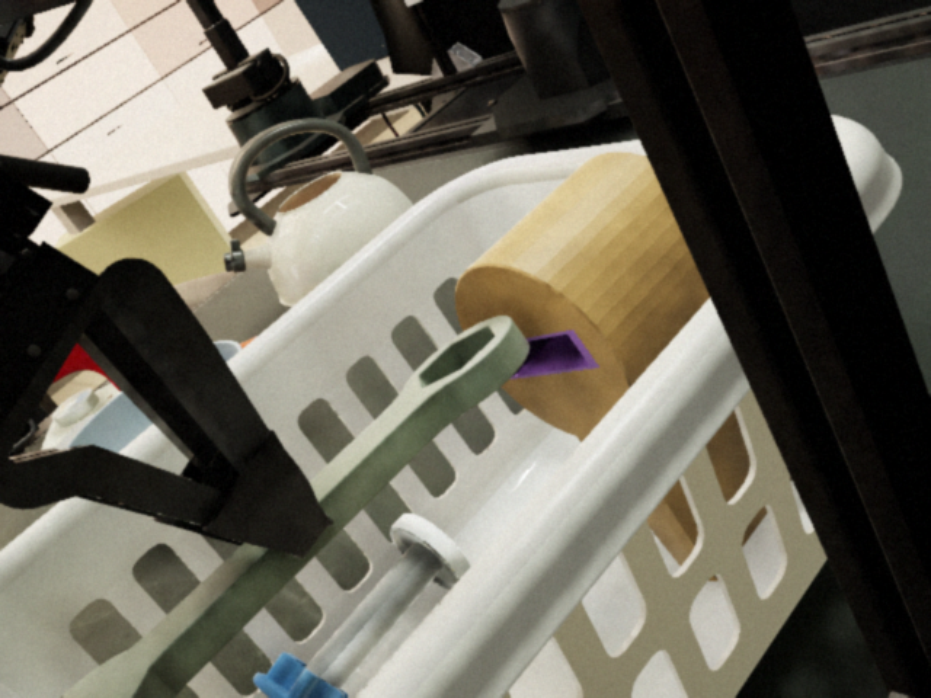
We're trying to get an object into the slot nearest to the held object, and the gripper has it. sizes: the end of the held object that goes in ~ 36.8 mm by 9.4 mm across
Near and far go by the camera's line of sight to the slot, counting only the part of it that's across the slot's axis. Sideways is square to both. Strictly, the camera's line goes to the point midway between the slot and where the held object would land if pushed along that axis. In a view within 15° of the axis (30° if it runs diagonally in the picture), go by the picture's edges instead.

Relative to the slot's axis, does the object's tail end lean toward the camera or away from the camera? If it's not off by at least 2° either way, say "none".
none
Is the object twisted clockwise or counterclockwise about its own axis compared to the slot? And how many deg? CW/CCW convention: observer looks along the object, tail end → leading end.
1° clockwise
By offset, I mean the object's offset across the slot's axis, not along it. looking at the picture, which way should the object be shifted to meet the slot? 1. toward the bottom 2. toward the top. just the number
1
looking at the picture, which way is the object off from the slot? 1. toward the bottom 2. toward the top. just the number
2
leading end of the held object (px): (507, 328)
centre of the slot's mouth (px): (539, 356)
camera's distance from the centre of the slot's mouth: 28.5 cm
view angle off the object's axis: 61°
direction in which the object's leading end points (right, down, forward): [0.65, -0.62, 0.44]
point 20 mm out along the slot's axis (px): (495, 400)
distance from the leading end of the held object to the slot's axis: 12.6 mm
